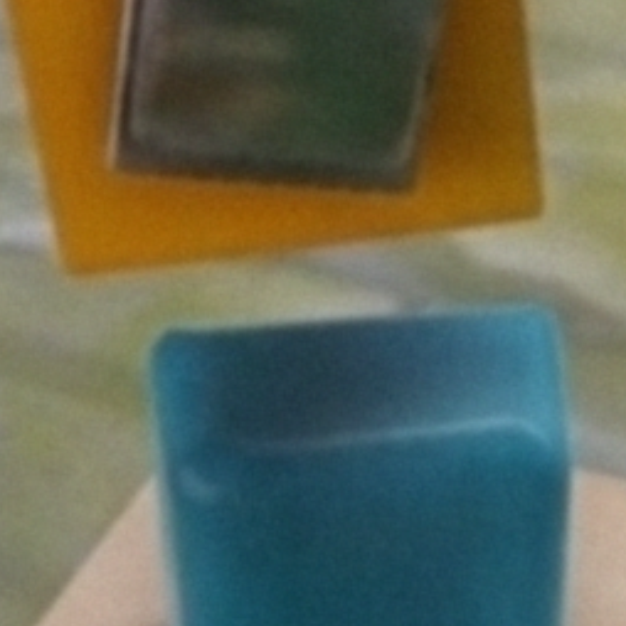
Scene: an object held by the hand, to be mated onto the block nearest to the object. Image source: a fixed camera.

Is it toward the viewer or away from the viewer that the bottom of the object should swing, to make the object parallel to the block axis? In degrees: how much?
6 degrees away

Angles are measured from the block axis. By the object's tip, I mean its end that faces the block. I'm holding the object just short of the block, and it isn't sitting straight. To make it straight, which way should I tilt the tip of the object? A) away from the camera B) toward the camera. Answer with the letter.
A

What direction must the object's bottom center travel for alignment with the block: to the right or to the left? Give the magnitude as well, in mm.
3.8 mm right

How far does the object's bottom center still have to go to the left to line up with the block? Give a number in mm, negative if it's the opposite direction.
-3.8

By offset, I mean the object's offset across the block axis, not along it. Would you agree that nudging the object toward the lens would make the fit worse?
No

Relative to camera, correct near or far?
Near

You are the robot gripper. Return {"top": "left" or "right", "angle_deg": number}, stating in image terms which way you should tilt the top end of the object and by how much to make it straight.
{"top": "right", "angle_deg": 7}

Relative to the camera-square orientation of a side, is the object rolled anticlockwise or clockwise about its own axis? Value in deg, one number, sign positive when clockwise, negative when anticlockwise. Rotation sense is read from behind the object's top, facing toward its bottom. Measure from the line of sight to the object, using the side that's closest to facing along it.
4

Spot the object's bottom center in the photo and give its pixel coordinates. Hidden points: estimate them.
(309, 195)

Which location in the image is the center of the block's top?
(366, 379)

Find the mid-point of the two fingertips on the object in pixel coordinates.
(242, 105)

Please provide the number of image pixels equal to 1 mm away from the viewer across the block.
8.5

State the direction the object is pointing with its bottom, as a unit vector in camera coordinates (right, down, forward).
[0.10, 0.91, 0.40]

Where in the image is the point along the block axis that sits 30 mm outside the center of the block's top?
(361, 7)

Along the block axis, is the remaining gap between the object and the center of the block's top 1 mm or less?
no

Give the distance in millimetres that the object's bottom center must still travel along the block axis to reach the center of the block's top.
10.9 mm

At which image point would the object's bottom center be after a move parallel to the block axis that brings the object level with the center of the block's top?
(313, 319)

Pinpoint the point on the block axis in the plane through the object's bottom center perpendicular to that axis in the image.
(364, 252)
